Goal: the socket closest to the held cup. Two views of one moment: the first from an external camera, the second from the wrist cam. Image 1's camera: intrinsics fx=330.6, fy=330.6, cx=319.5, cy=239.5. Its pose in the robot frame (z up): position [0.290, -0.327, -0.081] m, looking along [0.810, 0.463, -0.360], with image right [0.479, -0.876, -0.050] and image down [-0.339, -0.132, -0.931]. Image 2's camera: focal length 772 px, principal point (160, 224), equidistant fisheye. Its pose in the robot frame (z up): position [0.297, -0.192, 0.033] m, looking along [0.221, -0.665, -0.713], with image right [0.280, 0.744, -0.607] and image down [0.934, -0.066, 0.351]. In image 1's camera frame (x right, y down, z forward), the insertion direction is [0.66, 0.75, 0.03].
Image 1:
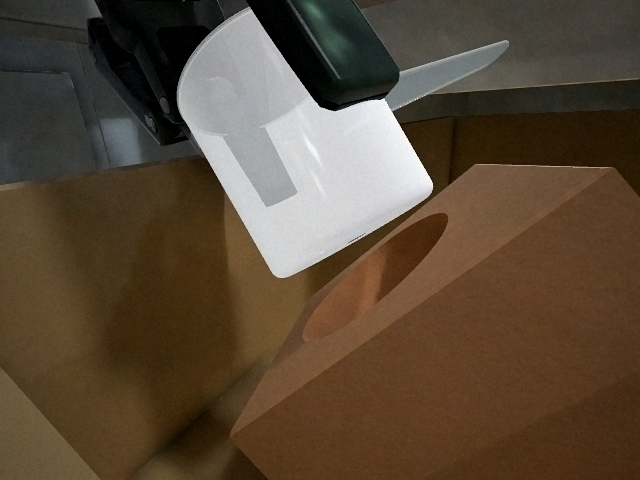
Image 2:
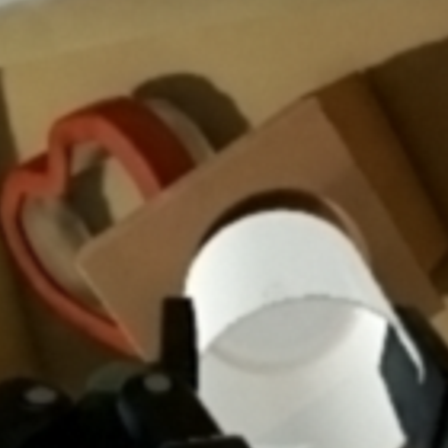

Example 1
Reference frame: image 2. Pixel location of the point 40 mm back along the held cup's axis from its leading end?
(299, 382)
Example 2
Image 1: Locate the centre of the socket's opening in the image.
(370, 273)
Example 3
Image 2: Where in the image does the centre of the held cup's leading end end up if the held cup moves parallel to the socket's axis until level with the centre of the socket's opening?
(269, 284)
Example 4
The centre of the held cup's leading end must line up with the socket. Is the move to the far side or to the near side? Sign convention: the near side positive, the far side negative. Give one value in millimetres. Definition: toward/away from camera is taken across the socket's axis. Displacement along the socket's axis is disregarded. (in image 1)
-2.0
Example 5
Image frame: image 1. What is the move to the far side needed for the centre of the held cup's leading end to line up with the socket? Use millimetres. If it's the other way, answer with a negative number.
2.0
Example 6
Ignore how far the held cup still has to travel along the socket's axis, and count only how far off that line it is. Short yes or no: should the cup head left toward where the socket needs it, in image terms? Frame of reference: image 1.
Yes
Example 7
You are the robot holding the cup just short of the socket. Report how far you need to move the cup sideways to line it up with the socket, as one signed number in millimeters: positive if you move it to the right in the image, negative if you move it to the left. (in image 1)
-3.1 mm
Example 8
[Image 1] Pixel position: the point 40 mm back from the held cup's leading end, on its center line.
(280, 106)
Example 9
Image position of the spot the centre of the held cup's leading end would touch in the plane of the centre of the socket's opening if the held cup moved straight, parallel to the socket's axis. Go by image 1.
(380, 267)
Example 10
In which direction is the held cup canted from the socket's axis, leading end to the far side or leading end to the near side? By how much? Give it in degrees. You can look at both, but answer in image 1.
Near side, 8 degrees
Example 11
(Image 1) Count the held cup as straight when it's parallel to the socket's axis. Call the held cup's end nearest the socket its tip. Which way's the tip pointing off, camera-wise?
Toward the camera.
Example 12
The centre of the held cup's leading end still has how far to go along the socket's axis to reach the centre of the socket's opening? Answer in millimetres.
9.4 mm
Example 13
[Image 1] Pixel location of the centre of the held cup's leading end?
(356, 239)
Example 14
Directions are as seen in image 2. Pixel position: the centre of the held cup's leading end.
(275, 292)
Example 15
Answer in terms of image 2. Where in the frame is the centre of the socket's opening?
(283, 280)
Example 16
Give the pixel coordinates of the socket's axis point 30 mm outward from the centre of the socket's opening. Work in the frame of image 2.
(307, 308)
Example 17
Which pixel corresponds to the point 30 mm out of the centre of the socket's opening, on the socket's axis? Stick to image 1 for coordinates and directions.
(293, 186)
